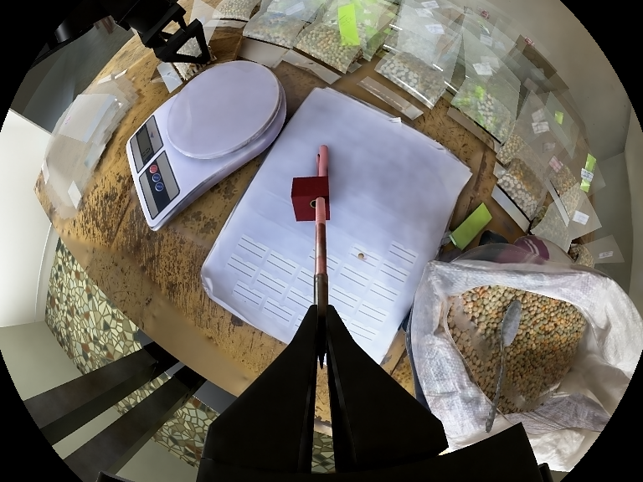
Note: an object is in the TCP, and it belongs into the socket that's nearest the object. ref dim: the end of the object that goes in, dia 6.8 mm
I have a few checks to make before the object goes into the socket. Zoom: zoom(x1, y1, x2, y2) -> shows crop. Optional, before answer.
zoom(270, 170, 370, 270)
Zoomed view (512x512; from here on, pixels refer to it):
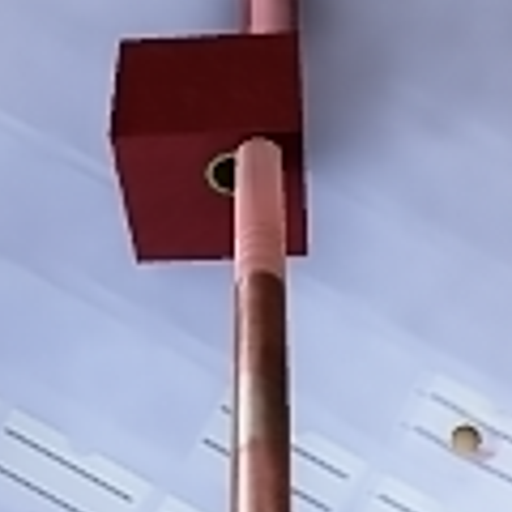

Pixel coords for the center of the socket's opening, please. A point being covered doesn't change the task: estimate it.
[237, 174]

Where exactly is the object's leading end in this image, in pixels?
[259, 152]

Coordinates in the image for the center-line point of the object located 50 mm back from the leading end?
[260, 394]

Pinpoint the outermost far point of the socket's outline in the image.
[237, 191]

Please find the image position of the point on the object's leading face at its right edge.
[281, 152]

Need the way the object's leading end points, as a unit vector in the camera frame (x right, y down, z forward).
[-0.01, -0.71, 0.70]

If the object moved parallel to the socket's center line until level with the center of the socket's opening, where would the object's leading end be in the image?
[259, 146]

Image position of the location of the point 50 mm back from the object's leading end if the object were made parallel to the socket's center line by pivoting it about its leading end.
[259, 438]

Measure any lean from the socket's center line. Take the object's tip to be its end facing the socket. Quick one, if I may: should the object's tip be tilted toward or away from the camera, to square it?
Toward

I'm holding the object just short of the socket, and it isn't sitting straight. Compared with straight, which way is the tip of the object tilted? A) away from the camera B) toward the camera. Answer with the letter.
A

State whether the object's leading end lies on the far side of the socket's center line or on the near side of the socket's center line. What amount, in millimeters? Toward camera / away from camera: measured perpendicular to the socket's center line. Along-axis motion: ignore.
Near side, 6.4 mm

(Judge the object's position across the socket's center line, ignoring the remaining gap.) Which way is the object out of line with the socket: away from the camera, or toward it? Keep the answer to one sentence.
It is out of line toward the camera.
